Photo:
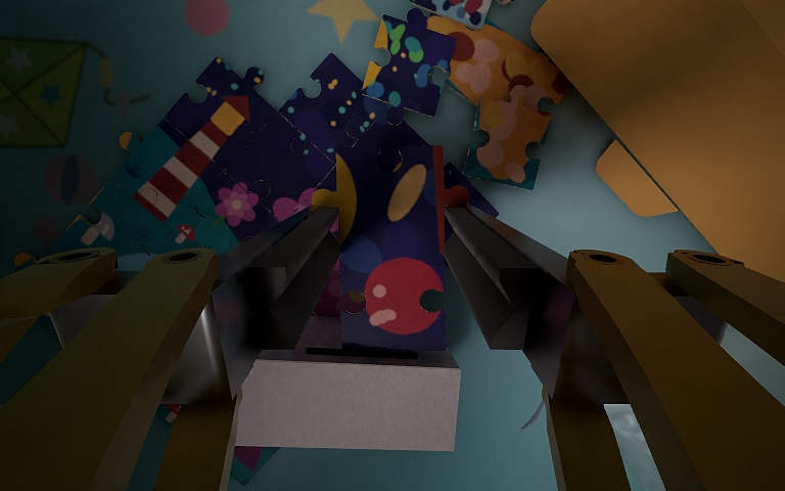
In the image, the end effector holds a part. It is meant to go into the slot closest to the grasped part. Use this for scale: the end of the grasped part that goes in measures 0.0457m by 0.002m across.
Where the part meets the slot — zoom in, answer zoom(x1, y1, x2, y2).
zoom(180, 40, 570, 430)
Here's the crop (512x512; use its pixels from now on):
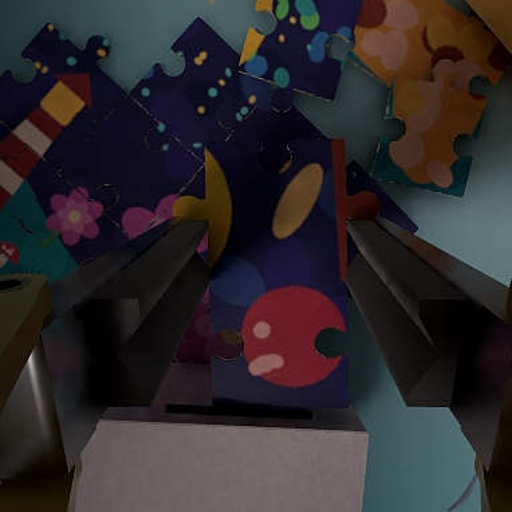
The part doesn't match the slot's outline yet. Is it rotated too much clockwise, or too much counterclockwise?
It's rotated too much clockwise.
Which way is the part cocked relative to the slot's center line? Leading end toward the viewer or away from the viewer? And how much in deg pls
toward, 1°
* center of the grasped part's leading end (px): (280, 408)
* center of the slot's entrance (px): (240, 411)
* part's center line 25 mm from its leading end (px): (279, 334)
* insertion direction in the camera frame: [-0.08, 1.00, 0.06]
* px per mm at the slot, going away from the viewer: 1.3
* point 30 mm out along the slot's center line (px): (246, 323)
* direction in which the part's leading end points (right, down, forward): [0.02, 1.00, 0.04]
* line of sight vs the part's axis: 68°
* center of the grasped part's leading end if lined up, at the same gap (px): (240, 405)
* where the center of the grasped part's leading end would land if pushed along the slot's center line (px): (280, 415)
